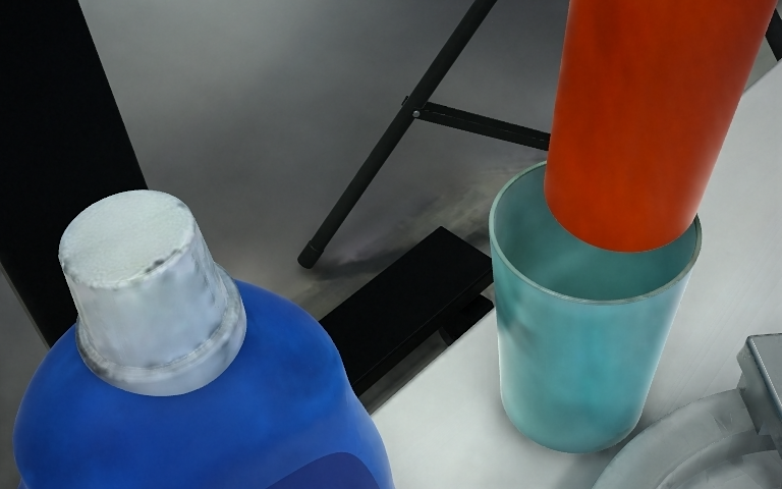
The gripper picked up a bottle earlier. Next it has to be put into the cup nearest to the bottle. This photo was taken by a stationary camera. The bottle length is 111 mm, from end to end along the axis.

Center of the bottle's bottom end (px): (619, 193)
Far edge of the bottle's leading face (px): (627, 138)
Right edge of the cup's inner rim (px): (697, 236)
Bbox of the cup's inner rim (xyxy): [494, 158, 696, 299]

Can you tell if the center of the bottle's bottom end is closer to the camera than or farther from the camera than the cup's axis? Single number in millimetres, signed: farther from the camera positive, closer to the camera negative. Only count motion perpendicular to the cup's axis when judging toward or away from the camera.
+6

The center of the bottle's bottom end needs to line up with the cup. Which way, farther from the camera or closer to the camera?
Closer
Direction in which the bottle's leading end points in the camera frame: [0.04, 0.59, 0.81]
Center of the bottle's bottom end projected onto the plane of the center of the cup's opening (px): (617, 207)
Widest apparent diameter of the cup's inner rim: 203 px
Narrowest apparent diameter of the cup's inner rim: 139 px

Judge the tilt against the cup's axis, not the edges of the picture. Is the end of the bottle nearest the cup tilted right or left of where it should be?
left

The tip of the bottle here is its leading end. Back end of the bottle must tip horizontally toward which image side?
Left

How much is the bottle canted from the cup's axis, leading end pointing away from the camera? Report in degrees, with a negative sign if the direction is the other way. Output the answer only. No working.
+7

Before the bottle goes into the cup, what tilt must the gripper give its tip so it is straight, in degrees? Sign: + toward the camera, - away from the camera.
+7°

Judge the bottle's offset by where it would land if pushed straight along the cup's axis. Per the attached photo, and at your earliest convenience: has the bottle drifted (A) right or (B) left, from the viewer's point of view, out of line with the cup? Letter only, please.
A

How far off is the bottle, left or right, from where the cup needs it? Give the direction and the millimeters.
5 mm right
